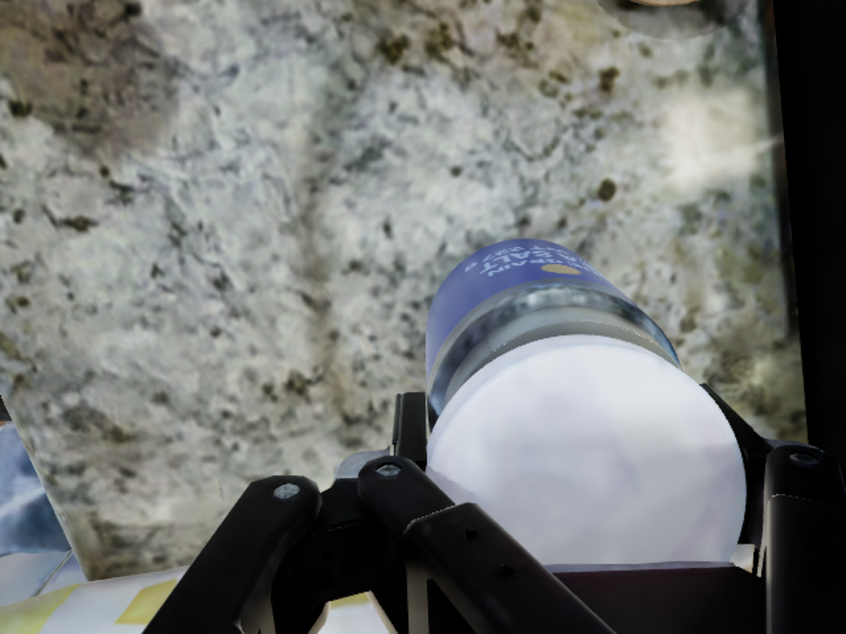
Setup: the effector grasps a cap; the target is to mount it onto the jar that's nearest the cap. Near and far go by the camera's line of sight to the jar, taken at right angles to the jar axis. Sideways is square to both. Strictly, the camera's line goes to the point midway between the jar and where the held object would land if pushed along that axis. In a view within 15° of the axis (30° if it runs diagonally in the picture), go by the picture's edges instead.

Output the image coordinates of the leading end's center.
(572, 483)
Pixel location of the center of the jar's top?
(570, 442)
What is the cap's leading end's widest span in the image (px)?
307 px
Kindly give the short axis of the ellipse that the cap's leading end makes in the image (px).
284 px
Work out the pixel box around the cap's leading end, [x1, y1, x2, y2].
[421, 335, 724, 622]
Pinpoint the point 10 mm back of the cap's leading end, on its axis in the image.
(583, 503)
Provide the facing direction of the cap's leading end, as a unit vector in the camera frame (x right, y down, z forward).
[0.00, -0.14, 0.99]
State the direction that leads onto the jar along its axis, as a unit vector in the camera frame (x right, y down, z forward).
[-0.01, -0.28, 0.96]
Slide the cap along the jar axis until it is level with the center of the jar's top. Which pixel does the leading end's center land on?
(563, 464)
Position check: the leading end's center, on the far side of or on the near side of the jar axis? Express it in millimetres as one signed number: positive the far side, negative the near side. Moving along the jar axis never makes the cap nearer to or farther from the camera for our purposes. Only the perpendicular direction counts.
4.7
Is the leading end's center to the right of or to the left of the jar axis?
left
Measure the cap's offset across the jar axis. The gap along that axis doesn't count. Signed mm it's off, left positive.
3.6 mm
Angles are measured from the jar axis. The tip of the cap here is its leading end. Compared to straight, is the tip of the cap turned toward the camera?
No
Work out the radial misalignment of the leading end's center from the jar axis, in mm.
5.9 mm
